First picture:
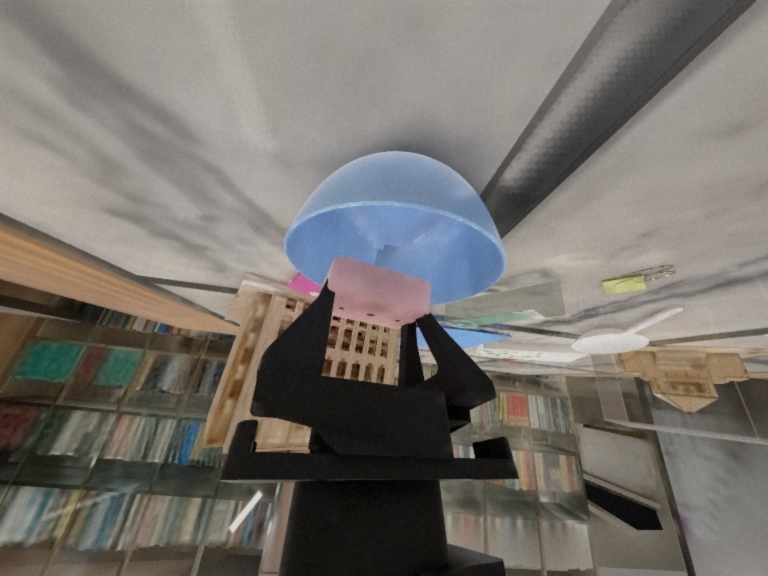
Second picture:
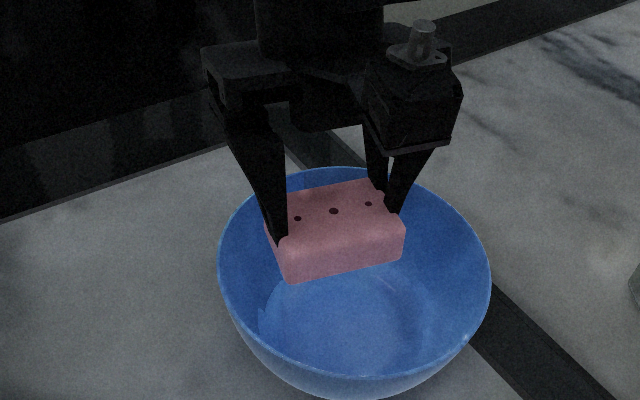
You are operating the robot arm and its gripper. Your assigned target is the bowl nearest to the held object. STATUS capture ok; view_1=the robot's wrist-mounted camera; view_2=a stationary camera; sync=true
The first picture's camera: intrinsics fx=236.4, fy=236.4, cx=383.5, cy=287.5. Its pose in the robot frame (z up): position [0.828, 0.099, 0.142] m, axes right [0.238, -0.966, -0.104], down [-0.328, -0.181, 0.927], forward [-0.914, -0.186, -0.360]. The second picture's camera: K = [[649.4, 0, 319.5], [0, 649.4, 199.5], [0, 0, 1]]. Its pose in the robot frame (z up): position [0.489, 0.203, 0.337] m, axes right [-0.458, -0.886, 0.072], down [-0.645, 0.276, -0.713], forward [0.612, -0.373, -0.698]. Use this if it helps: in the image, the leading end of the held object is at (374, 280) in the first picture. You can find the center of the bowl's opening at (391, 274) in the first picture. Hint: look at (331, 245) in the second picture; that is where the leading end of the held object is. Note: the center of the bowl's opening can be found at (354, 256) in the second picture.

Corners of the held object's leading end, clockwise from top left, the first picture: (337, 252), (430, 279), (401, 300), (324, 281)
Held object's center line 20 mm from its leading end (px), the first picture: (371, 308)
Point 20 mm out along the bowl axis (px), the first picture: (388, 300)
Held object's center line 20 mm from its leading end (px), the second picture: (333, 217)
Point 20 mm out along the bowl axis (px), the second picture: (358, 231)
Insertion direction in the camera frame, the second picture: [-0.07, 0.71, 0.70]
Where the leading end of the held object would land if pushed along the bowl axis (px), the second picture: (329, 257)
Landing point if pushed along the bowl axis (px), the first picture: (376, 267)
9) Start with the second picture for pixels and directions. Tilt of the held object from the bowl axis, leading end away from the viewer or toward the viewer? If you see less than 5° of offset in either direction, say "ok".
ok
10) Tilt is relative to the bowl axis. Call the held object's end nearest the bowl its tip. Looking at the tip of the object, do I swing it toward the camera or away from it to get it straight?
Away
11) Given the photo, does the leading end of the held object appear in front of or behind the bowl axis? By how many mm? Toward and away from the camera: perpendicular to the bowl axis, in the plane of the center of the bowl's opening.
In front, 2.9 mm
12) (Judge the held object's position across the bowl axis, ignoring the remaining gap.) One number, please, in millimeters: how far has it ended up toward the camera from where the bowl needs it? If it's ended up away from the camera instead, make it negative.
+2.9 mm
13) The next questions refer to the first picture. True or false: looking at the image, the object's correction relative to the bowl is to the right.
True
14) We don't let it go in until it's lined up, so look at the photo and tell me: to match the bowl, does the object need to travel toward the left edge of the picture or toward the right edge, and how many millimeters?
Toward the right edge, 11.1 mm
